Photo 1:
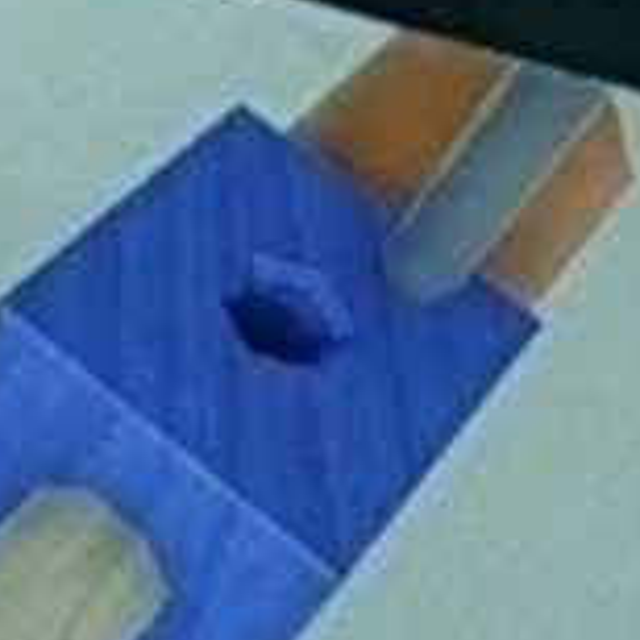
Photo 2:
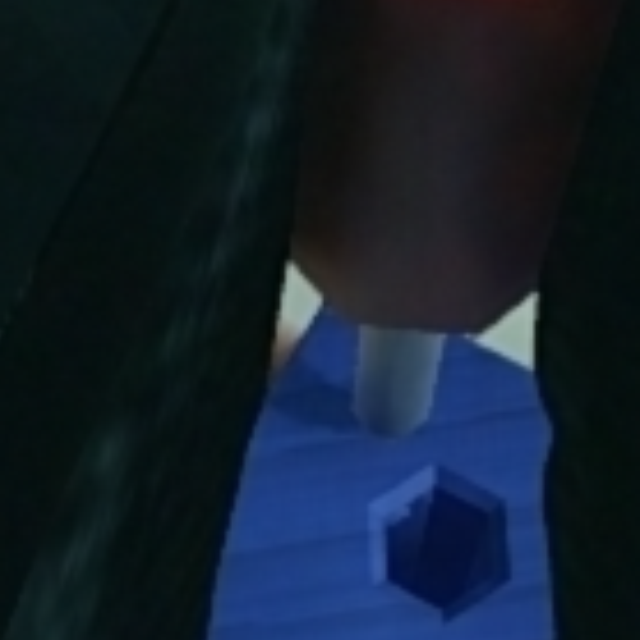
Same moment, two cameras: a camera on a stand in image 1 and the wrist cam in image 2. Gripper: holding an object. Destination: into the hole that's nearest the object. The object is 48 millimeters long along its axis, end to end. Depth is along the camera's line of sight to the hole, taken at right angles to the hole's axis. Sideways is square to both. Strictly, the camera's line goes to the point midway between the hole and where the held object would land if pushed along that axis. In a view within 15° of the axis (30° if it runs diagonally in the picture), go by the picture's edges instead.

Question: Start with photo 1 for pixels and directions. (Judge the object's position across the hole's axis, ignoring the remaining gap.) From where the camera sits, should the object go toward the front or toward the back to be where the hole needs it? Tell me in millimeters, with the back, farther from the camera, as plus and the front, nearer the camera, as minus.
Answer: -5 mm

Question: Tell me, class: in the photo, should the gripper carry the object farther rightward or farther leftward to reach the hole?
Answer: It should carry it farther leftward.
